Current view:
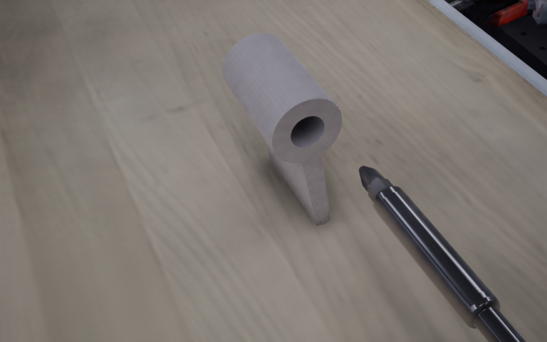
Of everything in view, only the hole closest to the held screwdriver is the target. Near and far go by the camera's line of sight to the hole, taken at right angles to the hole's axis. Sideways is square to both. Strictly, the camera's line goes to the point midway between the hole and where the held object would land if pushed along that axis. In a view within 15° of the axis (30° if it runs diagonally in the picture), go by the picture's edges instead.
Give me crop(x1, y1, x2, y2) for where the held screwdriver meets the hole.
crop(240, 40, 430, 230)
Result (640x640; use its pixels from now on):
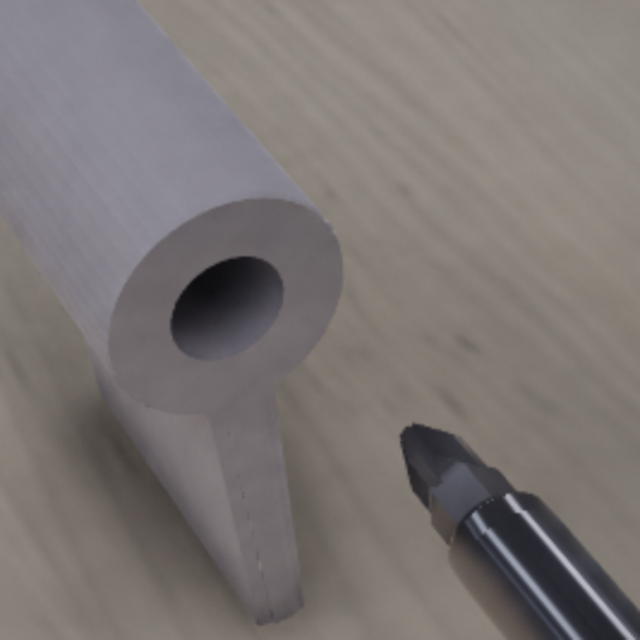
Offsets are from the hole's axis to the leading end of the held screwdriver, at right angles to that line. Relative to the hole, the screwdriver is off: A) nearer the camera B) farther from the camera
A
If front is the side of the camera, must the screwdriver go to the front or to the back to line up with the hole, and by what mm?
To the back, 0.7 mm.
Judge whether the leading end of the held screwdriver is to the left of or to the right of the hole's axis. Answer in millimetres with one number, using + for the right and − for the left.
6.2
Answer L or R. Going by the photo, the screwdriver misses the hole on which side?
R
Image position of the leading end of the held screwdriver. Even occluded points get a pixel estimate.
(411, 433)
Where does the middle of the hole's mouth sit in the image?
(227, 309)
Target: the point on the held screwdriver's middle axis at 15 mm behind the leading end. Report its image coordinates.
(496, 535)
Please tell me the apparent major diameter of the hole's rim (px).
126
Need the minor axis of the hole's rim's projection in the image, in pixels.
89
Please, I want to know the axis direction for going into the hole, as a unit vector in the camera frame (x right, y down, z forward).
[-0.40, -0.59, 0.70]
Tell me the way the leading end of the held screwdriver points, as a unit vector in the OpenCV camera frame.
[-0.41, -0.59, 0.70]
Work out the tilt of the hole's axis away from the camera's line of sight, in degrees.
45
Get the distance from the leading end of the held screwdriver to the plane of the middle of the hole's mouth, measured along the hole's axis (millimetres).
27.8
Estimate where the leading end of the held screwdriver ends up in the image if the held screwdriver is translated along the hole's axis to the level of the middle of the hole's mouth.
(274, 265)
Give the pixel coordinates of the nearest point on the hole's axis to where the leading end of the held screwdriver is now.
(360, 479)
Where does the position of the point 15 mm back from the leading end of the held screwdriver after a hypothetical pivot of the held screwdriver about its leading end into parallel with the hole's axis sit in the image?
(495, 536)
